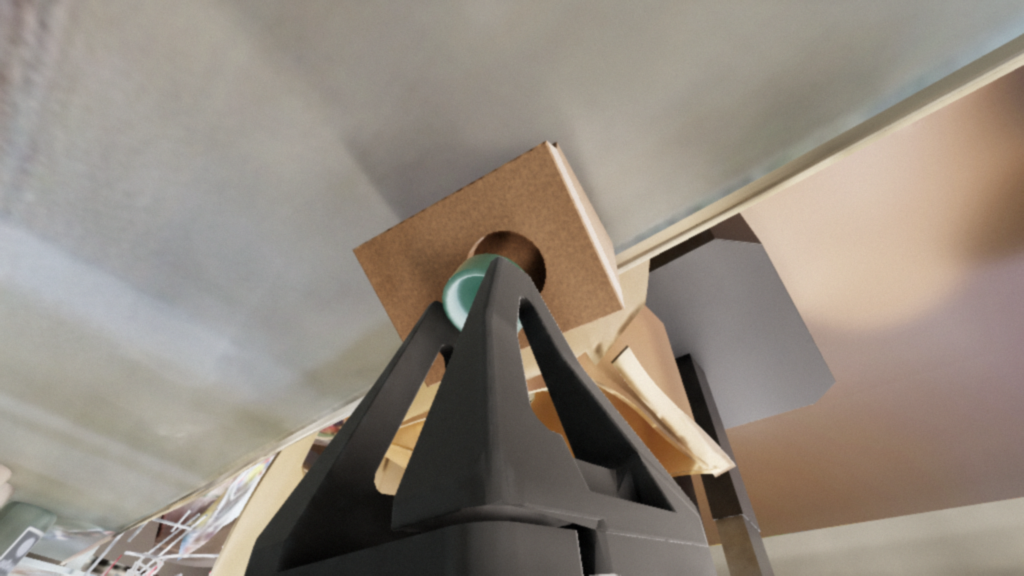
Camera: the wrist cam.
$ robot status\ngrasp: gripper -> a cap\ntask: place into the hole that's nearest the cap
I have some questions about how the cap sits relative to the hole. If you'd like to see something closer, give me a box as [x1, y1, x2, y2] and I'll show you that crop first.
[370, 210, 570, 410]
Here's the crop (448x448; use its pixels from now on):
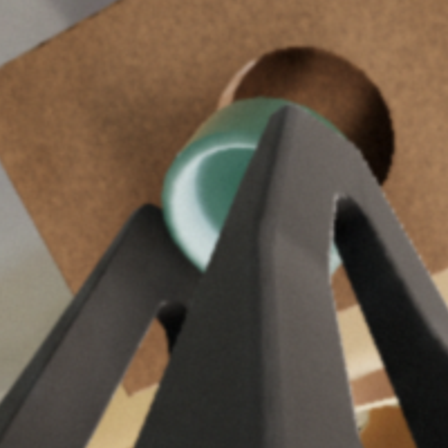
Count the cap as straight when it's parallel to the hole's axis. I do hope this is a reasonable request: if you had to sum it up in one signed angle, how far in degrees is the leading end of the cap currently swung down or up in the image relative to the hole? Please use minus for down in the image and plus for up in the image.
+15°
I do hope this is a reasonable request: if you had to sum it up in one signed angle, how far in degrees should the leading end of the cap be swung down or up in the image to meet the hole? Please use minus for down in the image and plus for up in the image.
-15°
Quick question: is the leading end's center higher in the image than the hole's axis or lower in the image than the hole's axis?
lower
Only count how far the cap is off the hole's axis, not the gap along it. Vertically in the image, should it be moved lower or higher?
Higher
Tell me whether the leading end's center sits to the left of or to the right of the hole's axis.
left
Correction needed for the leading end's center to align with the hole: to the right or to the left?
right
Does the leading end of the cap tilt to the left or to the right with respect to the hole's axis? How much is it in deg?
2 degrees right
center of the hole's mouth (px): [302, 139]
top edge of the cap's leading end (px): [266, 96]
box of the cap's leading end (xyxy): [188, 96, 364, 257]
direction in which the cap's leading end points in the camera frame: [0.24, -0.48, 0.84]
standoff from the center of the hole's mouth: 8.9 mm
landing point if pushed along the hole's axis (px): [289, 167]
